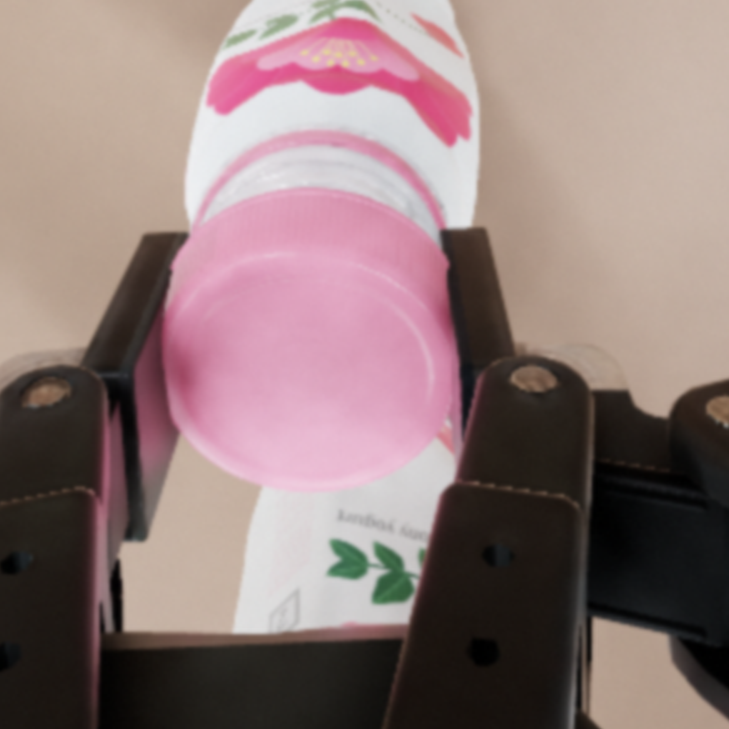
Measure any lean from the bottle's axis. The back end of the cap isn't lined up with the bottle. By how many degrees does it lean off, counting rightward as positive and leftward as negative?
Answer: +3°

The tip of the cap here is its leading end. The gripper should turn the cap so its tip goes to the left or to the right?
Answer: So the tip goes to the right.

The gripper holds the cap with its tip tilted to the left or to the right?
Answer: The tip is tilted to the left.

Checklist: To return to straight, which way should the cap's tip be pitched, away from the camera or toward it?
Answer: The tip should be pitched 15° away from the camera.
